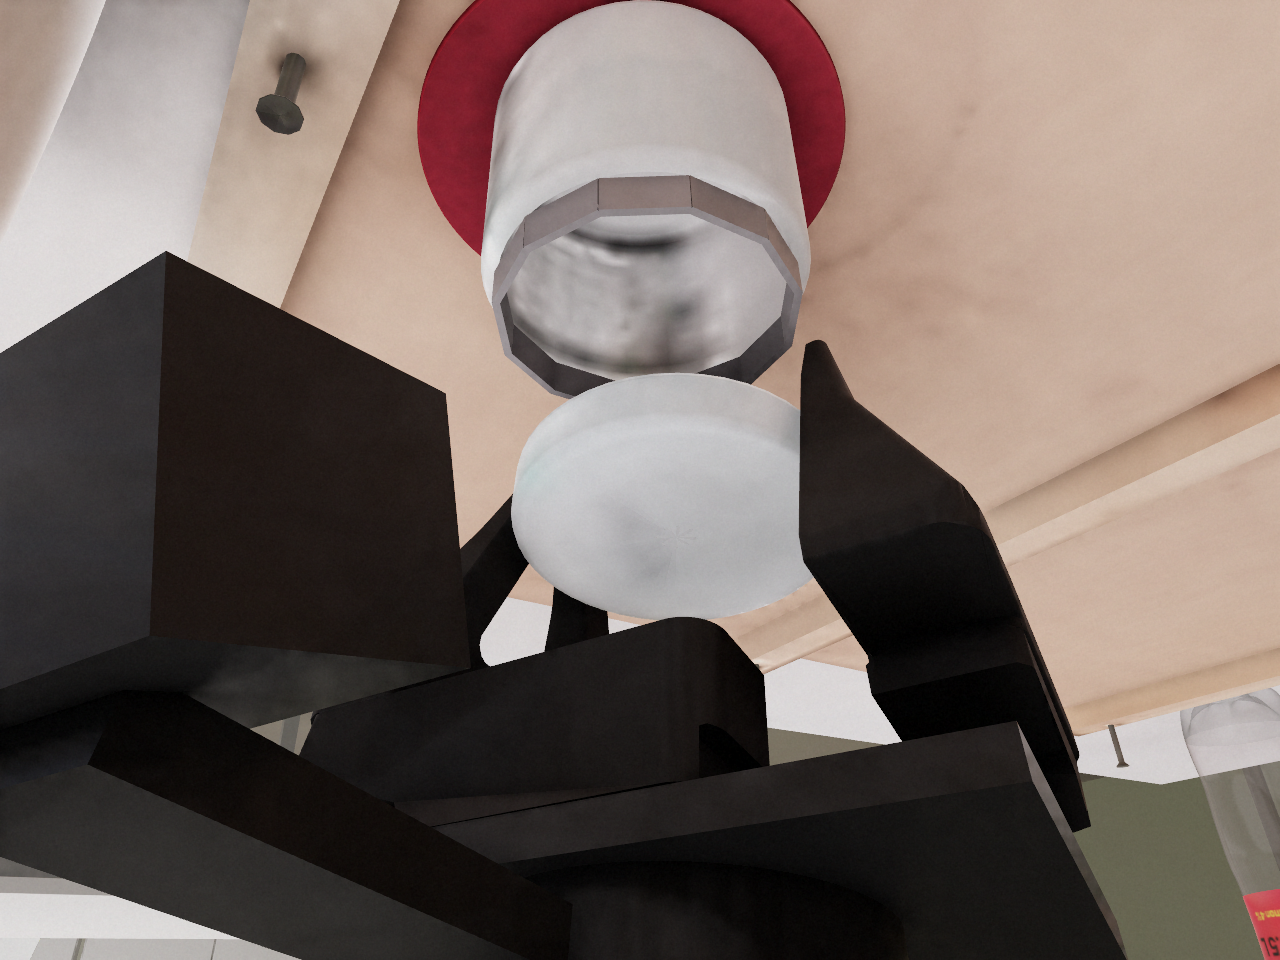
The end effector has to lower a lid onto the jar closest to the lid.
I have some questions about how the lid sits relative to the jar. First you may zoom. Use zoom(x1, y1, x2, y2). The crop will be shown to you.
zoom(300, 0, 900, 600)
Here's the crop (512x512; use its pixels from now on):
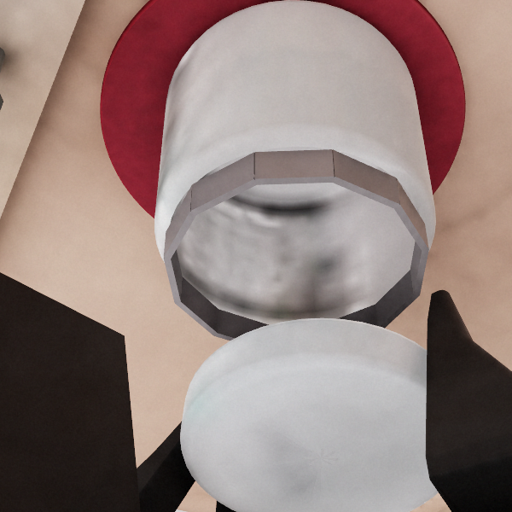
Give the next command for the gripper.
Tilt the lid's back end 3 degrees to the right and 10 degrees away from the viewer, pivoting on its leading end. Move the lid 4.0 mm to the left and 26.1 mm toward the viewer. Then slide it straight on.
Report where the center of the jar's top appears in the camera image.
(296, 276)
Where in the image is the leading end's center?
(320, 419)
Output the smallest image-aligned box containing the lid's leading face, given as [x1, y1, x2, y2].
[184, 318, 459, 495]
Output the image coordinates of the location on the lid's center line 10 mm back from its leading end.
(320, 455)
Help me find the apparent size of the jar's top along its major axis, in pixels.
264 px
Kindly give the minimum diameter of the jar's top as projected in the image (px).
175 px
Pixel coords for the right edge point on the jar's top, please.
(428, 270)
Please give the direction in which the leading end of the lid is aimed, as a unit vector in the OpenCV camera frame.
[0.03, -0.76, 0.65]
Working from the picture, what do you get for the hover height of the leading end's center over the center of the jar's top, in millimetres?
19.2 mm
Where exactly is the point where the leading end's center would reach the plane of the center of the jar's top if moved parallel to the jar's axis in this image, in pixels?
(317, 349)
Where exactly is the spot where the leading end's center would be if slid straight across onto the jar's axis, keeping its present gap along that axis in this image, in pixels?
(299, 353)
